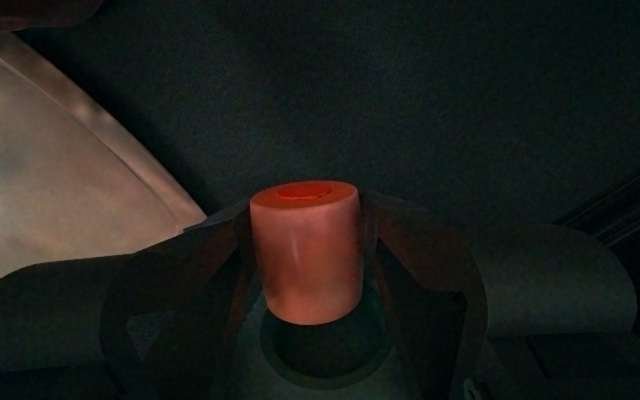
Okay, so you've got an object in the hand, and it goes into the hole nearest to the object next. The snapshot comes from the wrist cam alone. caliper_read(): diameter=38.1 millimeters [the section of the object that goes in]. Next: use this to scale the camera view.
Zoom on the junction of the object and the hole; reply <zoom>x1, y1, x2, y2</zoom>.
<zoom>90, 70, 420, 400</zoom>
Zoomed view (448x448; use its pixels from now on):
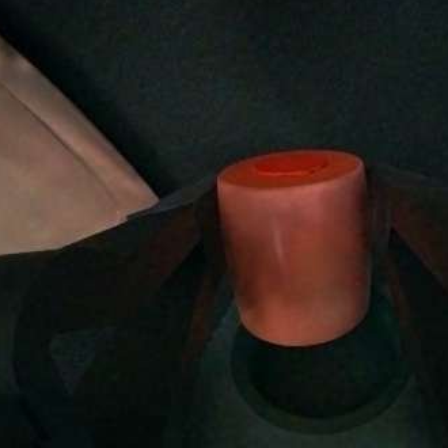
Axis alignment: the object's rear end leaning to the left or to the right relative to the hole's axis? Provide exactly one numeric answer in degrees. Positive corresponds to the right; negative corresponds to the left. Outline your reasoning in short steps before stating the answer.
Leading end at (304, 302)
30 mm back along its center line: (294, 202)
If it were straight, that would be at (292, 211)
The difference has a component of 2.8 px to the right
At about 3.97 px/mm, that's 2.8 / 3.97 = 0.7 mm
Its rear end leans asin(0.7 / 30) = 1° that way, so its leading end points to the left
Answer: 1
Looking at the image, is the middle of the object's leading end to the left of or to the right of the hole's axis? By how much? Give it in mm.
Left, 3.2 mm
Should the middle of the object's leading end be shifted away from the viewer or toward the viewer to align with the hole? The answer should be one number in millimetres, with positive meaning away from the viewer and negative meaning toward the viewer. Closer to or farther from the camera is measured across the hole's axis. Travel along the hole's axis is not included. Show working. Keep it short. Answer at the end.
Leading end at (304, 302), hole at (321, 340)
Gap along the axis ≈ 5.9 mm
Pushed straight in, it lands at (306, 317)
Its miss has a component of 24.7 px away from the viewer
Scale that way ≈ 2.86 px/mm
Offset = 24.7 / 2.86 = 8.6 mm
Answer: -8.6
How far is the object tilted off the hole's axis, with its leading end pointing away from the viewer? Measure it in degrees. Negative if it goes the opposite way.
-10
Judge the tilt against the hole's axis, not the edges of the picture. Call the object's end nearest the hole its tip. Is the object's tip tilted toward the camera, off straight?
Yes.
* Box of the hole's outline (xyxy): [244, 286, 400, 417]
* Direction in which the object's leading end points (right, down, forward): [0.08, 0.96, 0.28]
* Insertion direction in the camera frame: [0.09, 0.89, 0.45]
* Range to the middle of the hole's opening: 11.4 cm
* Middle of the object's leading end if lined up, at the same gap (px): (319, 324)
